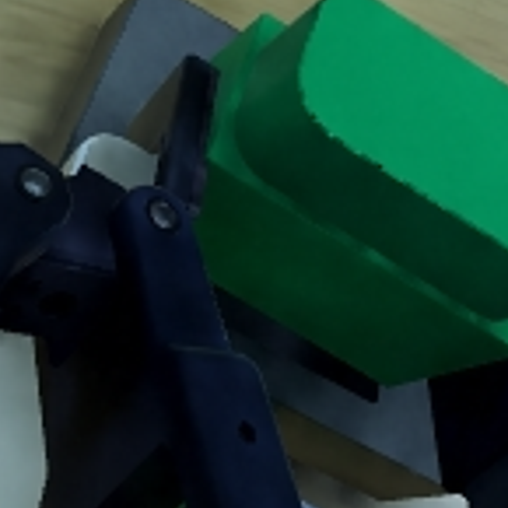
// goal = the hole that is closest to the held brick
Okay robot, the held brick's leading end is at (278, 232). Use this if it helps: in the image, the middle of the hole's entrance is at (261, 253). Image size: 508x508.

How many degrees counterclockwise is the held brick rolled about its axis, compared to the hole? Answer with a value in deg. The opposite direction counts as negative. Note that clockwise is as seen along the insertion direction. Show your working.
Across its leading end, its midline runs from (147, 152) to (404, 310)
Matched to the hole, that would run from (144, 159) to (405, 302)
So it's rolled about 3° clockwise
So: -3
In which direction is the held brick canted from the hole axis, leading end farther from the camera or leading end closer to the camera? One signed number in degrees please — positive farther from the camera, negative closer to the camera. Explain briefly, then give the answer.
Leading end at (278, 232)
50 mm back along its center line: (434, 150)
If it were straight, that would be at (433, 151)
The difference has a component of 1.3 px farther from the camera
At about 4.39 px/mm, that's 1.3 / 4.39 = 0.3 mm
Its rear end leans asin(0.3 / 50) = 0° that way
So: 0
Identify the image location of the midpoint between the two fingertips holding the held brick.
(322, 177)
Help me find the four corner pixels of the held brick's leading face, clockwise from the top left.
(175, 88), (416, 239), (390, 390), (115, 224)
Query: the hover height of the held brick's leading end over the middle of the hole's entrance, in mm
10.2 mm
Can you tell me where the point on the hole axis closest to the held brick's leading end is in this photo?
(286, 240)
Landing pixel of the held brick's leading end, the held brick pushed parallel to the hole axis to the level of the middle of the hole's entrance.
(253, 245)
